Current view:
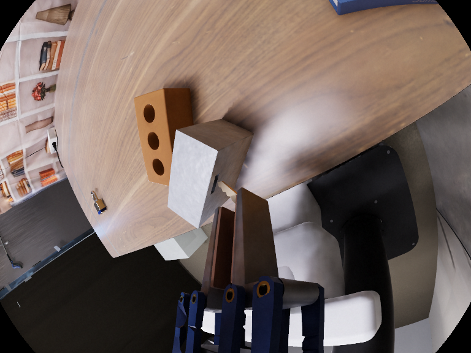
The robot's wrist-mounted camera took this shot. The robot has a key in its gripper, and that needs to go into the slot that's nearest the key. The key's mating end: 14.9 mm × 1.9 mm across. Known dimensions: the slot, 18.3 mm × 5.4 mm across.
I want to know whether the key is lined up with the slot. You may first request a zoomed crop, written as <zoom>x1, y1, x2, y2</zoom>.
<zoom>190, 140, 290, 240</zoom>
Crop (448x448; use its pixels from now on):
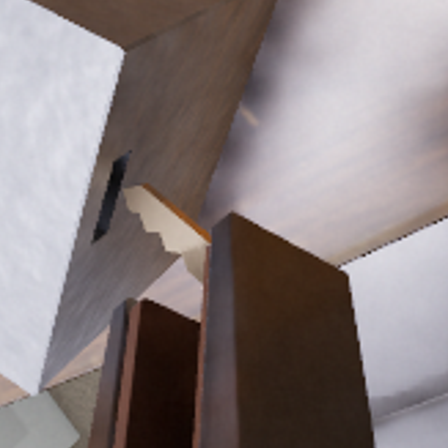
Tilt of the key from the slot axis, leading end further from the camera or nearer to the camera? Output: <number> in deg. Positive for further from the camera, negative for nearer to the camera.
7
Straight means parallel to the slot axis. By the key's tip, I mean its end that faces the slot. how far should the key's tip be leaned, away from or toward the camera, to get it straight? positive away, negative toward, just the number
-7°
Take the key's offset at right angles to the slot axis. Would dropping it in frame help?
Yes
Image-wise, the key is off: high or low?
High
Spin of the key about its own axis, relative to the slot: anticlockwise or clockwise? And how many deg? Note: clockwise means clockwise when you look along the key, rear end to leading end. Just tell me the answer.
5 degrees clockwise
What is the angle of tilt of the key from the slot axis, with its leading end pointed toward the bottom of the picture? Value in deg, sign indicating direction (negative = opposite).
-11
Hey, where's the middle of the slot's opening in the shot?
(110, 198)
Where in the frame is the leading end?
(126, 186)
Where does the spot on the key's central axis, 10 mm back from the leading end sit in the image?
(167, 223)
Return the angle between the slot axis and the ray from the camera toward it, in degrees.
71
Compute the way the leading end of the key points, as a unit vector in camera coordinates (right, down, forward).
[-0.71, -0.59, 0.39]
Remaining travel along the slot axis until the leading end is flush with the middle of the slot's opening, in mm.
1.3 mm
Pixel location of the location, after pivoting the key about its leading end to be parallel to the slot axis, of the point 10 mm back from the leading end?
(176, 215)
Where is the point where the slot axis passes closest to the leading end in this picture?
(116, 202)
